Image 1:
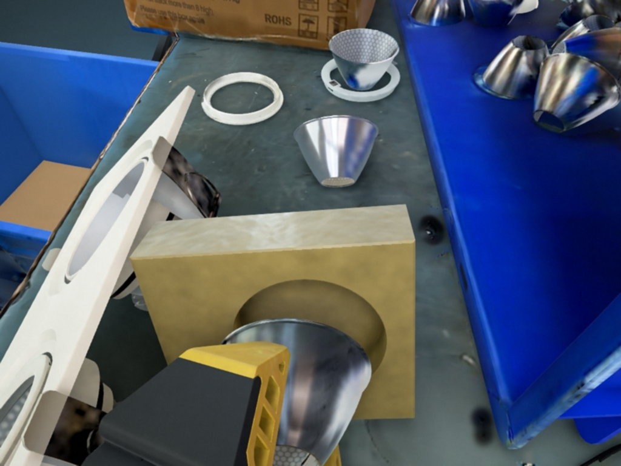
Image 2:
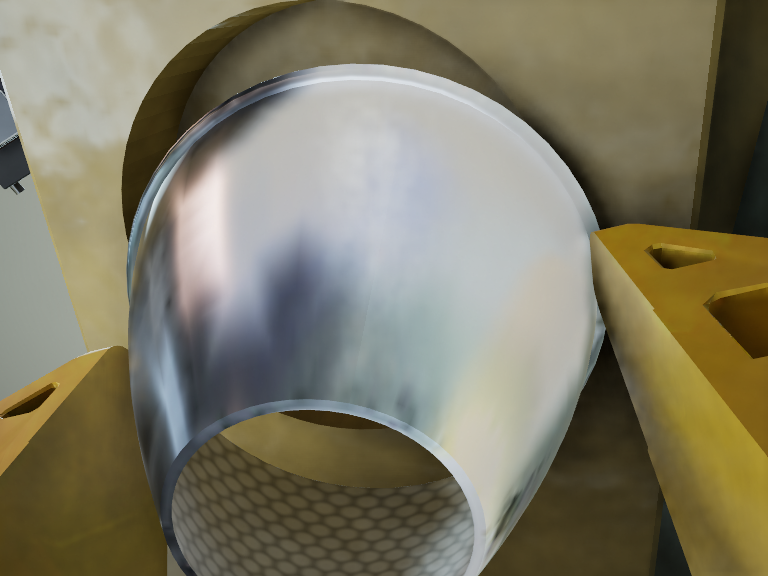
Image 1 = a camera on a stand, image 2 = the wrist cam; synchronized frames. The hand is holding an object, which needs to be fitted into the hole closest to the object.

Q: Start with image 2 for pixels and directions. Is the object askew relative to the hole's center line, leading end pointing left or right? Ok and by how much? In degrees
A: Left, 9°
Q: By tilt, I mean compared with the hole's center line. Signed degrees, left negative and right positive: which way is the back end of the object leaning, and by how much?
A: +9°
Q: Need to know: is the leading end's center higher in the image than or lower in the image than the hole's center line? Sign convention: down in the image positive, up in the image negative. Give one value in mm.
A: 7.3
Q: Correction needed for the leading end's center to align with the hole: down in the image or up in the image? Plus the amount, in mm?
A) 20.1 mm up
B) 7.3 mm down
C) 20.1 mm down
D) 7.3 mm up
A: D
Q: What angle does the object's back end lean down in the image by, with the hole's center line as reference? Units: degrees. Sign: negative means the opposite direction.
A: 0
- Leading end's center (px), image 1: (293, 369)
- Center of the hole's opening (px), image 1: (308, 342)
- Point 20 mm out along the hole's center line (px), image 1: (306, 373)
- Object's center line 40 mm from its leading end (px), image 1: (284, 450)
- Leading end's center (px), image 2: (363, 313)
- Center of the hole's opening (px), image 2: (326, 245)
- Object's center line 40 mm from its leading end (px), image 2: (329, 494)
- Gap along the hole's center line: 9.3 mm
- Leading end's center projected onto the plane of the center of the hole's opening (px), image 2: (377, 289)
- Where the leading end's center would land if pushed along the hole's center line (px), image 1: (294, 355)
